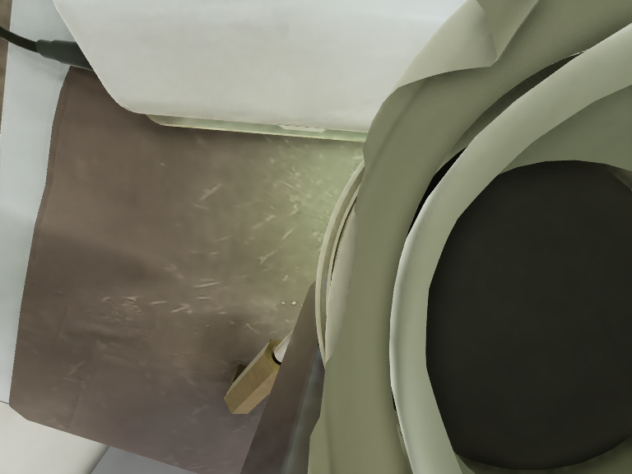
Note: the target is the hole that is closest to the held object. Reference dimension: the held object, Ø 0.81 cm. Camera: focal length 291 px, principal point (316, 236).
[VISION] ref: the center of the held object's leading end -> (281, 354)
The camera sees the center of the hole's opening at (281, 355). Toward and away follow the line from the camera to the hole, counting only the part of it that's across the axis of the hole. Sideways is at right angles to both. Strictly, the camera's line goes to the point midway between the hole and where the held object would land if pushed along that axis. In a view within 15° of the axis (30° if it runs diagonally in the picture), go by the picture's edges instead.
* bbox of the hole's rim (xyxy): [271, 345, 290, 366]
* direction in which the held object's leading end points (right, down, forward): [-0.53, 0.69, 0.50]
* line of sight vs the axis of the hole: 38 deg
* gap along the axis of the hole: 0.64 cm
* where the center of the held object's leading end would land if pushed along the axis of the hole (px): (275, 361)
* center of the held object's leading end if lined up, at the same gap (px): (287, 348)
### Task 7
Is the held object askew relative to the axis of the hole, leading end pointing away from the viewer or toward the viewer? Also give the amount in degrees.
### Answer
1 deg toward
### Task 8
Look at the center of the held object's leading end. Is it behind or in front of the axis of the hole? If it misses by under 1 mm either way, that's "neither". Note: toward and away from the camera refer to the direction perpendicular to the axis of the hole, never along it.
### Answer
in front
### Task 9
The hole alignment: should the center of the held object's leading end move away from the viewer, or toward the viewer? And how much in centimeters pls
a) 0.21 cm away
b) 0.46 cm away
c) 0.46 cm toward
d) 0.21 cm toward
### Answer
b
